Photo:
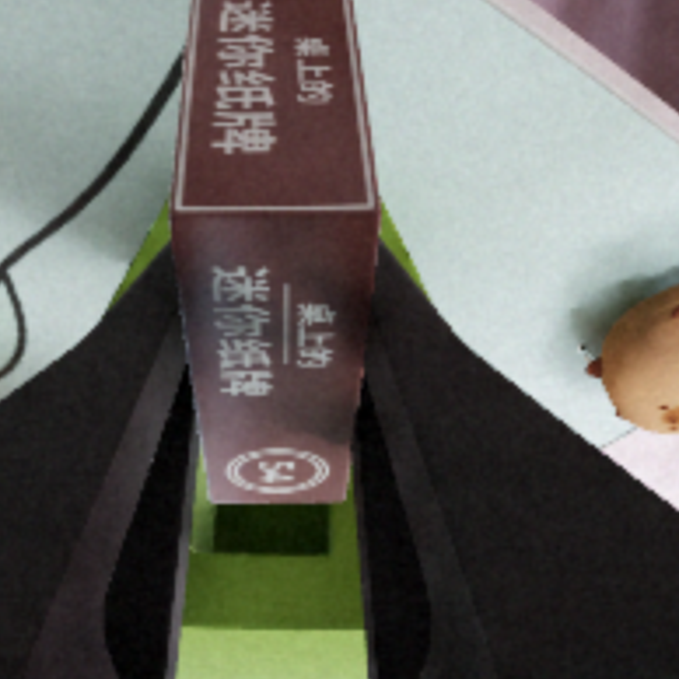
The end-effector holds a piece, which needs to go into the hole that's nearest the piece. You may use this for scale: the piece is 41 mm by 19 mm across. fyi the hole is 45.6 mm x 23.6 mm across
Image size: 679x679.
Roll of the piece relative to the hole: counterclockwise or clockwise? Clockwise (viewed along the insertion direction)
Counterclockwise
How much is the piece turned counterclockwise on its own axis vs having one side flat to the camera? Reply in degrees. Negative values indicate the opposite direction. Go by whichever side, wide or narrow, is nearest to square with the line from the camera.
0
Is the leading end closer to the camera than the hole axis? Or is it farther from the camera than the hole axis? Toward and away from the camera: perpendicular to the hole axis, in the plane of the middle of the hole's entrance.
Closer
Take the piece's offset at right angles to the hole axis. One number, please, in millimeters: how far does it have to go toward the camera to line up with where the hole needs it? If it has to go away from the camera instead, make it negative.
-5 mm
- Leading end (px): (276, 384)
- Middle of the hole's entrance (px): (265, 439)
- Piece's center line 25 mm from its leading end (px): (275, 285)
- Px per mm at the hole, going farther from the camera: 4.8
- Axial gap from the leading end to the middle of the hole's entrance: 26 mm
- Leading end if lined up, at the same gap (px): (260, 358)
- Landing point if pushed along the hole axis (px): (279, 463)
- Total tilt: 2 degrees
